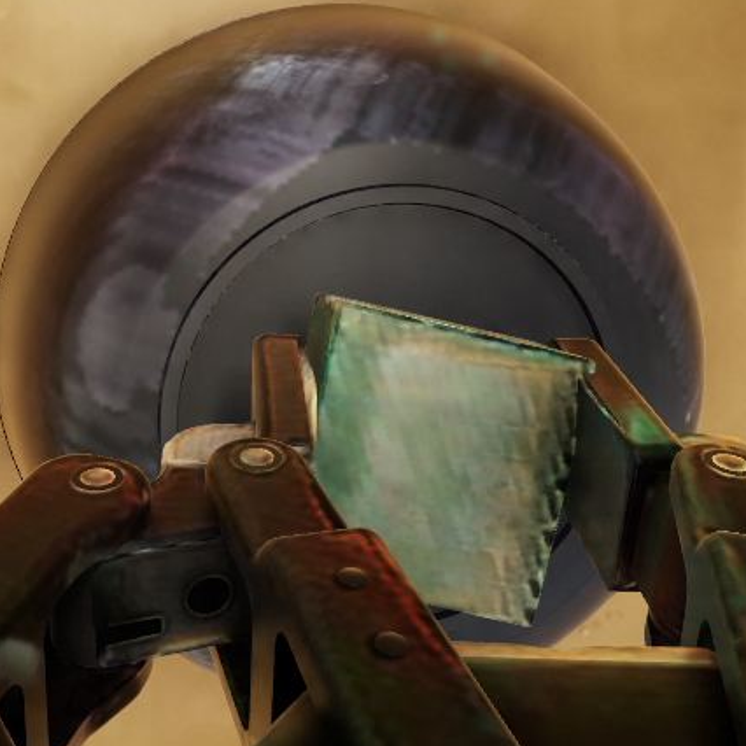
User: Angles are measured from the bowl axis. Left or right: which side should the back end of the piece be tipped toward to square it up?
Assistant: Right

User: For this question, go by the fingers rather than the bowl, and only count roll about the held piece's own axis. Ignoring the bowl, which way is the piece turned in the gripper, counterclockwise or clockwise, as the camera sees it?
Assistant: It's turned clockwise in the gripper.

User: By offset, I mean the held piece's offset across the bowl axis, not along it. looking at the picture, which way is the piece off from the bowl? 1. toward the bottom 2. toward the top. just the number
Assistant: 2

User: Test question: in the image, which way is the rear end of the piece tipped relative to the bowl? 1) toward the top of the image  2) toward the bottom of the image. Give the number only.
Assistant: 1

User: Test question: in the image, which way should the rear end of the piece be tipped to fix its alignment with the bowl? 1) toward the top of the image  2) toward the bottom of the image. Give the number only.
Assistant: 2

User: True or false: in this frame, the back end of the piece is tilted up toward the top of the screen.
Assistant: True

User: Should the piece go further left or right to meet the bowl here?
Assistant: right

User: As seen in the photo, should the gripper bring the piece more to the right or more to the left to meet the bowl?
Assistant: It should bring it more to the right.
